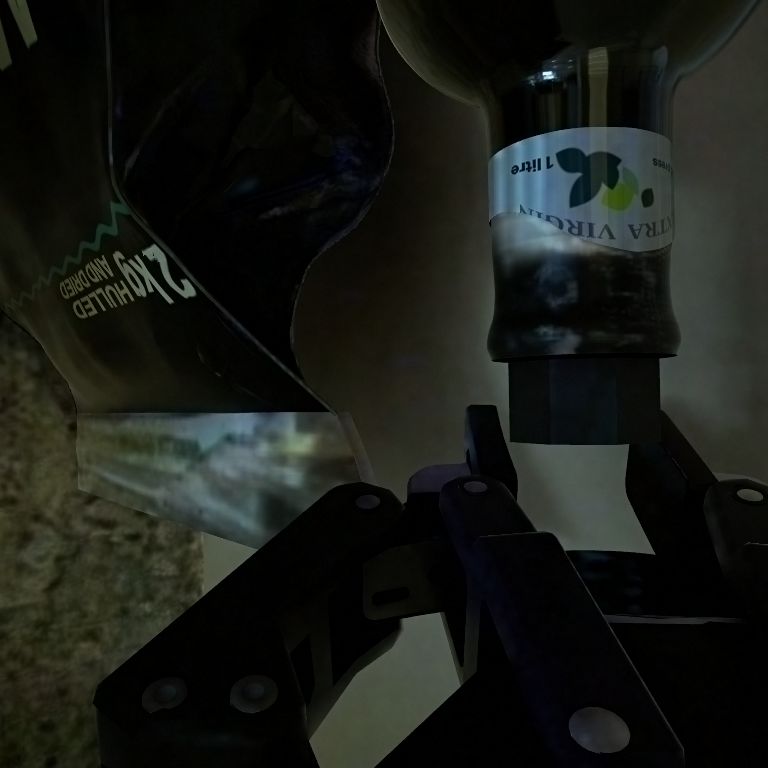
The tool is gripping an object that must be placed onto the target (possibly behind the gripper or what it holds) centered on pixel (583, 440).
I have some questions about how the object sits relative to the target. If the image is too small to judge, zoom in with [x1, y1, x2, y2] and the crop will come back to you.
[450, 380, 740, 670]
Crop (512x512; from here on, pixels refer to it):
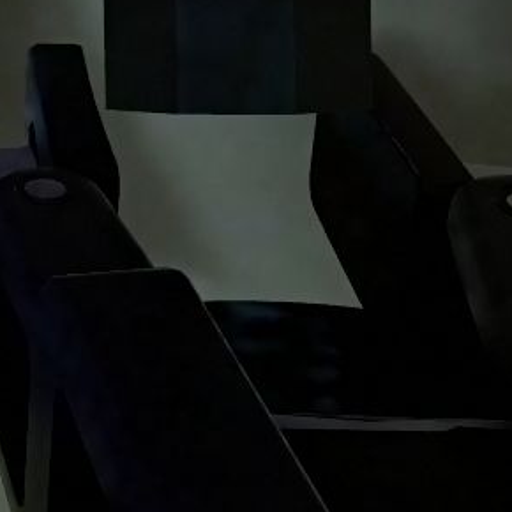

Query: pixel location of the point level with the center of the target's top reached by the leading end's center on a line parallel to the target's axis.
(253, 104)

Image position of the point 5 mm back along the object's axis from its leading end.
(260, 376)

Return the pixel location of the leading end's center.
(258, 326)

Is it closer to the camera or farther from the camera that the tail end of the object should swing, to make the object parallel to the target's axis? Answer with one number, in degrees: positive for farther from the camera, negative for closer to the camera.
21

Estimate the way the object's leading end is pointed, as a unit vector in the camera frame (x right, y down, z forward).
[0.06, -0.93, 0.36]

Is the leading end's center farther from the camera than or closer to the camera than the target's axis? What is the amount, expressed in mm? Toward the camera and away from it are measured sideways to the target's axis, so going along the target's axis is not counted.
Hard to tell from this view: probably between 6 mm closer and 7 mm farther. A closer look or another angle would help.

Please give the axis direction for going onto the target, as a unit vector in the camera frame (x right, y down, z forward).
[-0.02, -1.00, 0.02]

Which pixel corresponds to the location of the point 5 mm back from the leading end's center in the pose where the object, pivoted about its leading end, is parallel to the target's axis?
(259, 375)

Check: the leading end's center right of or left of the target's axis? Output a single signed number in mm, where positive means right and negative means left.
2

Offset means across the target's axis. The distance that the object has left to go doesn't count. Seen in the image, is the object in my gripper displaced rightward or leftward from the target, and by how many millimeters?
Rightward, 2 mm

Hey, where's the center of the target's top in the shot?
(235, 106)
